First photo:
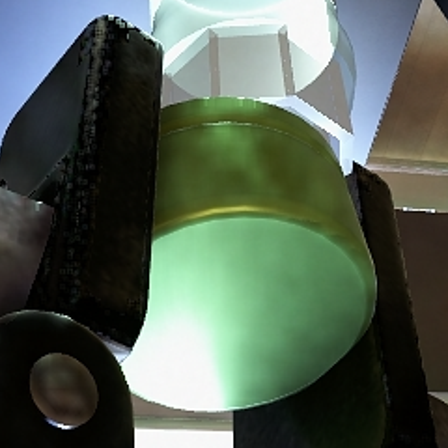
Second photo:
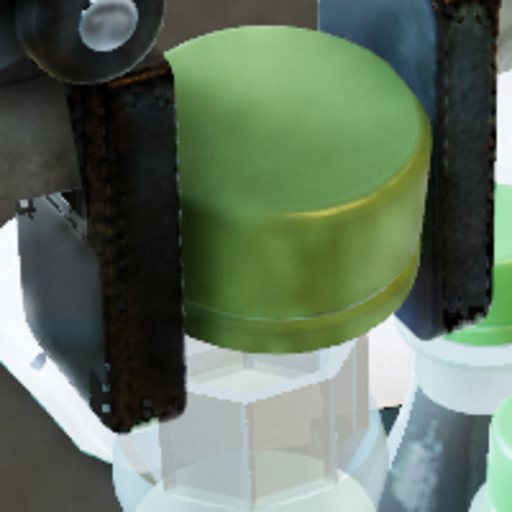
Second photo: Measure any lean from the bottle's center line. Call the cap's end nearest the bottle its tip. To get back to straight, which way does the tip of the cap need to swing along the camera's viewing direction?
Toward the camera
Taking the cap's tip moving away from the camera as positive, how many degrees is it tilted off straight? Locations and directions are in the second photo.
7°
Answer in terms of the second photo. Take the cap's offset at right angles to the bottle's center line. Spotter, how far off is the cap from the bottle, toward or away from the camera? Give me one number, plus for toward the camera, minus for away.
-4.0 mm
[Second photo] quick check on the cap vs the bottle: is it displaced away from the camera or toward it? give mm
away from the camera, 4.0 mm
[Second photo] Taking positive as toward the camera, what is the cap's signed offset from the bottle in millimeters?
-4.0 mm
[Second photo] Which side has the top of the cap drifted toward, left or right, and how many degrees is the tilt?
Right, 5°
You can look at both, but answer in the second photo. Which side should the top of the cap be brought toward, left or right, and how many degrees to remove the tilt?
Left, 5°
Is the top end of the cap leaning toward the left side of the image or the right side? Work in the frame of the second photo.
Right side
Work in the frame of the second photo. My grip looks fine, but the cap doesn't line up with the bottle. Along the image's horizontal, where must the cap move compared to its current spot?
To the left of it.
